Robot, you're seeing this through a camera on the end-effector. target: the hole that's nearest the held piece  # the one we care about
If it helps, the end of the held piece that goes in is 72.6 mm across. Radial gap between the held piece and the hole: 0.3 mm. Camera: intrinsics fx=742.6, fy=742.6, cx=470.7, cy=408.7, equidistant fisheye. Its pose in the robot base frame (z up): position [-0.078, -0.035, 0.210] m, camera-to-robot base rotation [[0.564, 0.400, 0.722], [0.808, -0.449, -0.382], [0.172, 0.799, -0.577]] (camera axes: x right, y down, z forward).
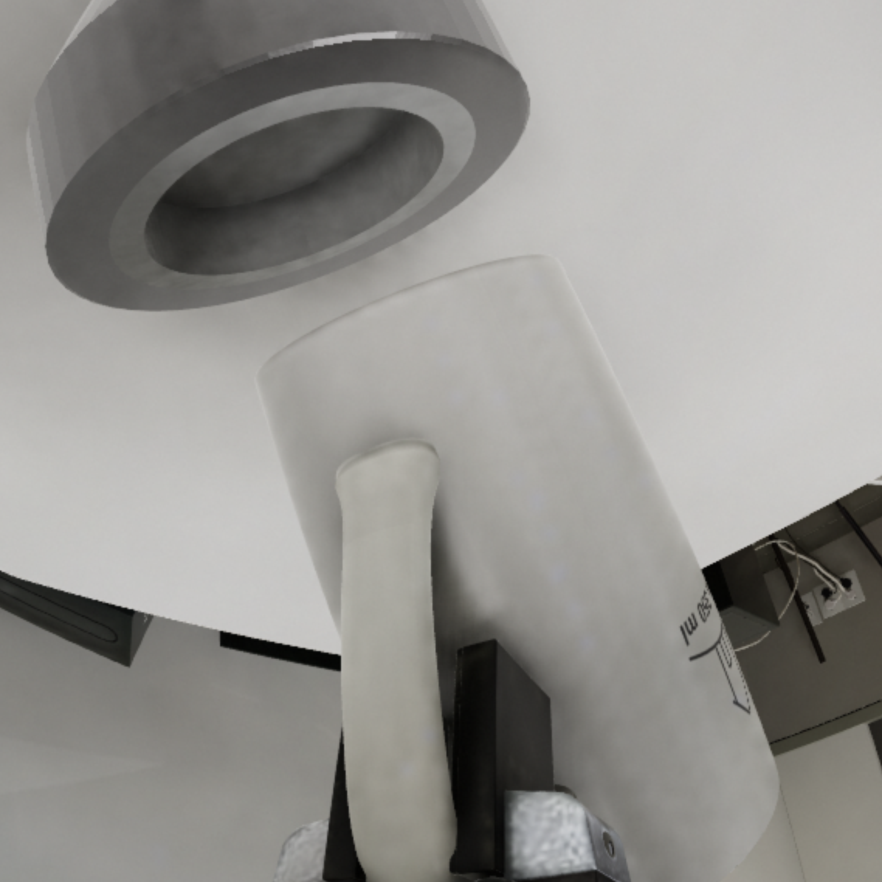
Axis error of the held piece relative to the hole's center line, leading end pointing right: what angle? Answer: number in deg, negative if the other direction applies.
0

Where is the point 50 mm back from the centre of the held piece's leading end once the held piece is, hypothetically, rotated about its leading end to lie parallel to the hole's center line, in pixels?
(493,538)

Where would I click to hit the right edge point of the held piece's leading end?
(555,264)

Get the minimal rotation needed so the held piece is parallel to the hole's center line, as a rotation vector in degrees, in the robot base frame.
[-2, -4, 1]

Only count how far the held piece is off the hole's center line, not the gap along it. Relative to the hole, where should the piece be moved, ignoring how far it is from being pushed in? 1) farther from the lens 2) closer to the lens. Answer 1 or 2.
1

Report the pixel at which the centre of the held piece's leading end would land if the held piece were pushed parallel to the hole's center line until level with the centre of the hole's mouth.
(350,174)

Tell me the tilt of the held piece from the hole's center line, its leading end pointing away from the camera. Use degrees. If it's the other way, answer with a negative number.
-5

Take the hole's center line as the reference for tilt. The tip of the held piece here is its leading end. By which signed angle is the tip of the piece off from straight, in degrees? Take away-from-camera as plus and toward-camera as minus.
-5°

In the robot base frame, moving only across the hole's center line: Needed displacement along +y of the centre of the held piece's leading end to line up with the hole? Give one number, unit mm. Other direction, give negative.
-14

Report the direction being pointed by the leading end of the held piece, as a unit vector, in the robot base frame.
[-0.57, 0.12, -0.81]

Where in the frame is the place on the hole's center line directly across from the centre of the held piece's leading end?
(349,346)

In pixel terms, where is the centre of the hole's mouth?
(297,201)

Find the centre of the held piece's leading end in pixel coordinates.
(406,319)

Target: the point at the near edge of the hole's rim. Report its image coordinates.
(262,128)

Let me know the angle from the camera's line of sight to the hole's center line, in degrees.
65 degrees

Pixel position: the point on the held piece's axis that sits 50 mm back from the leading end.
(492,535)
